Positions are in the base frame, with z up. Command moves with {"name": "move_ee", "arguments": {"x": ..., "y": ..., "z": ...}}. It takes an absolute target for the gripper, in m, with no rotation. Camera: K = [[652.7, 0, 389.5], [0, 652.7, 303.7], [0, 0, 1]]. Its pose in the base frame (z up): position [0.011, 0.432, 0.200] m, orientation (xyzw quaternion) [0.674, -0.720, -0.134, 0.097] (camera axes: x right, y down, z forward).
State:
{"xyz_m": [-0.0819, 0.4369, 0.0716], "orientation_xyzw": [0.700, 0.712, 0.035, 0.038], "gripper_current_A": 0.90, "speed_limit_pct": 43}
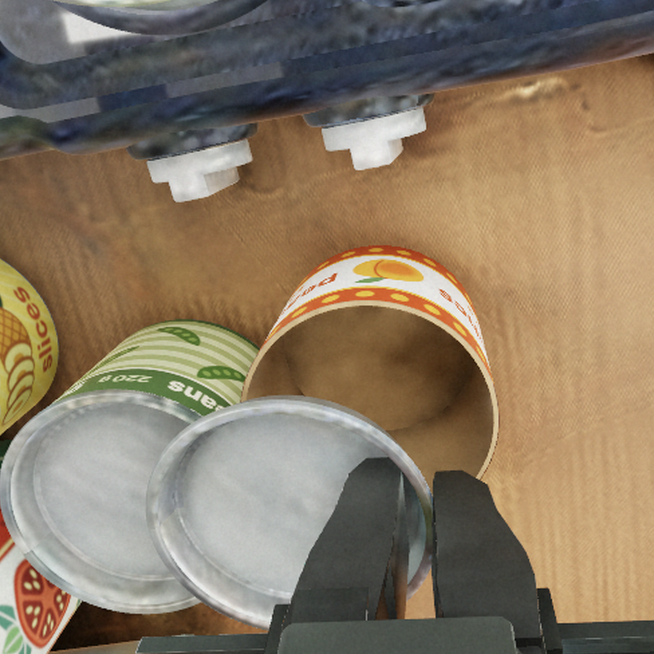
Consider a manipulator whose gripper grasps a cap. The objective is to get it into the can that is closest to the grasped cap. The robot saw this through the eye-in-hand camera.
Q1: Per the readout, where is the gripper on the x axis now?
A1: -0.0819 m
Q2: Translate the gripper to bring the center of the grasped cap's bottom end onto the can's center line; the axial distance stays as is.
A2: {"name": "move_ee", "arguments": {"x": -0.0694, "y": 0.4200, "z": 0.0716}}
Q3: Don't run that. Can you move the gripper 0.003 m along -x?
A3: {"name": "move_ee", "arguments": {"x": -0.0849, "y": 0.4369, "z": 0.0716}}
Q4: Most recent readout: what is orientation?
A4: [0.700, 0.712, 0.035, 0.038]
